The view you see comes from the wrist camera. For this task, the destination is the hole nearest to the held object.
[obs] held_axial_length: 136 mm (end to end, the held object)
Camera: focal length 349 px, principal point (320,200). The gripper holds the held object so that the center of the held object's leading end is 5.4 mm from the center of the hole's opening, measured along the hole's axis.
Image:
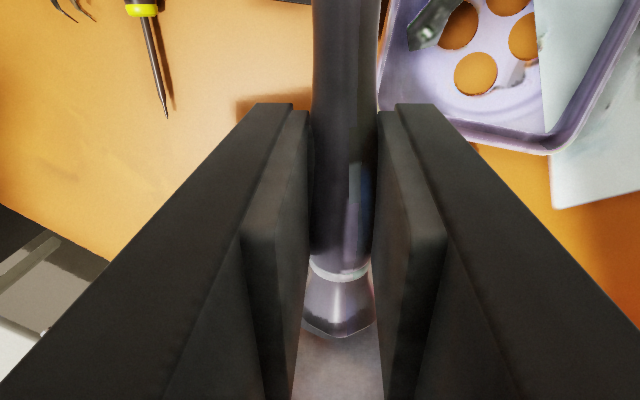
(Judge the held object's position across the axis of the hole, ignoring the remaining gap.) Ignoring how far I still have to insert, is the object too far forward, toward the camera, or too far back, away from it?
It's too far forward.
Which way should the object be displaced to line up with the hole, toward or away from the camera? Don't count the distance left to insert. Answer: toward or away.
away
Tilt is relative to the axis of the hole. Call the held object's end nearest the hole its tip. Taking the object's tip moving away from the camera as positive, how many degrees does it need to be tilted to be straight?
-3.9°
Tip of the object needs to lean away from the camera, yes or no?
No
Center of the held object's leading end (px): (338,308)
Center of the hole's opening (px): (330,307)
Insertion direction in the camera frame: [0.00, 0.88, 0.47]
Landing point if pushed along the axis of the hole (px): (338,325)
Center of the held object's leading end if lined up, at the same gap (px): (331,291)
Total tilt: 4.0°
